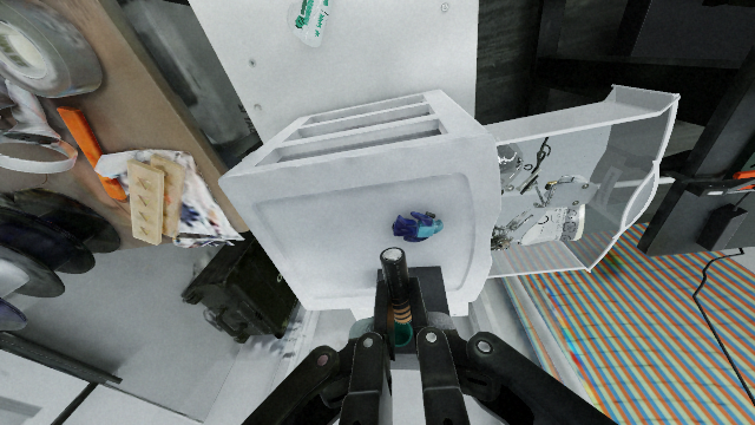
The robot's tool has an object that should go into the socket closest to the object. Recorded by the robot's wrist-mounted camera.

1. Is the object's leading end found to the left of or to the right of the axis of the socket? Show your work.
Leading end at (403, 315), socket at (398, 332)
Gap along the axis ≈ 28.7 mm
Pushed straight in, it lands at (407, 336)
Its miss has a component of 7.8 px to the right
Scale that way ≈ 1.37 px/mm
Offset = 7.8 / 1.37 = 5.7 mm
So: right
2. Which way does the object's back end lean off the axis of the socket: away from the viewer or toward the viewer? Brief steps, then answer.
If it were straight, the object would be seen about 29° from end-on
It's seen about 37° from end-on
Its back end leans 37 - 29 = 8° away from the viewer, so its leading end points toward the viewer
So: away
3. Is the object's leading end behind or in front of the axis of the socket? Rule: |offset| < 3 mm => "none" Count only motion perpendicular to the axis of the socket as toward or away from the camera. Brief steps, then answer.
Leading end at (403, 315), socket at (398, 332)
Gap along the axis ≈ 28.7 mm
Pushed straight in, it lands at (407, 336)
Its miss has a component of 6.3 px toward the viewer
Scale that way ≈ 1.42 px/mm
Offset = 6.3 / 1.42 = 4.4 mm
So: in front
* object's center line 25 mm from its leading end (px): (398, 288)
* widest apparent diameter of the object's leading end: 21 px
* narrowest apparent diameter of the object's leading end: 18 px
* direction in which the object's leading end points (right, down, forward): [0.18, 0.87, 0.46]
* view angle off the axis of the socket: 26°
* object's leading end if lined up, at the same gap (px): (394, 311)
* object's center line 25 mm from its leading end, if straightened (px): (400, 293)
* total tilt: 8°
